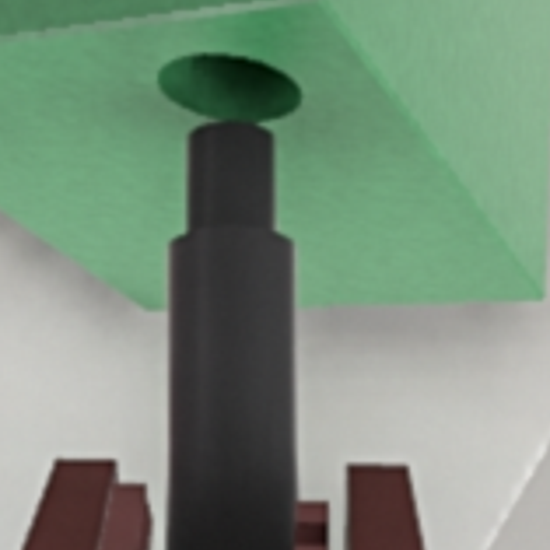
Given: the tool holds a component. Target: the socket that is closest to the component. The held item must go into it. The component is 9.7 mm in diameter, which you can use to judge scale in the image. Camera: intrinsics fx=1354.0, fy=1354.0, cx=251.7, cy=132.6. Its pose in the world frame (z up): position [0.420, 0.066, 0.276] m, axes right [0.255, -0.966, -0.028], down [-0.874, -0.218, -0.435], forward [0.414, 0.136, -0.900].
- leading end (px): [230, 139]
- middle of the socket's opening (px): [229, 89]
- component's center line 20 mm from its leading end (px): [232, 393]
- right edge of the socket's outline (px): [302, 100]
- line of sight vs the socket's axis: 63.0°
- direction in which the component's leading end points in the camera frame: [-0.01, -0.91, 0.41]
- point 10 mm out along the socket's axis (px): [211, 208]
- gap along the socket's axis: 3.1 mm
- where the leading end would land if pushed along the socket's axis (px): [236, 103]
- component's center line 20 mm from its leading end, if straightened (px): [192, 390]
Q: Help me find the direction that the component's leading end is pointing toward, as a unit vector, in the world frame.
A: [0.96, 0.27, 0.02]
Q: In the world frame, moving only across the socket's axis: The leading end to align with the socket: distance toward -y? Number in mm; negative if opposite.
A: -0.4
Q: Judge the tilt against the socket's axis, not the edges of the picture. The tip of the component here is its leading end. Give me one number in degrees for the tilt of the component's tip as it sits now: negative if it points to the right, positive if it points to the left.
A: +8.2°
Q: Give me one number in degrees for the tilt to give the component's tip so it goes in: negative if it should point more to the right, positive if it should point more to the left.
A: -8.2°
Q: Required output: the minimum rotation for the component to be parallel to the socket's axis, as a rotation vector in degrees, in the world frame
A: [0, 1, -8]
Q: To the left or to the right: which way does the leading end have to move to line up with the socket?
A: left
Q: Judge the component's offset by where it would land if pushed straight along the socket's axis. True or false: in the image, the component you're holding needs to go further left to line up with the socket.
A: True
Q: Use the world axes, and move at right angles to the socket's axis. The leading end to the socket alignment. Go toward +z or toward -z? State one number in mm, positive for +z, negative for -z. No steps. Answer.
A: 2.3
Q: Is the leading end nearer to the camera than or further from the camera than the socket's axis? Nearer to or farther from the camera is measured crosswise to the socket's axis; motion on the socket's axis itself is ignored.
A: further
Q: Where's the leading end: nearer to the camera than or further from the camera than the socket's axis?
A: further
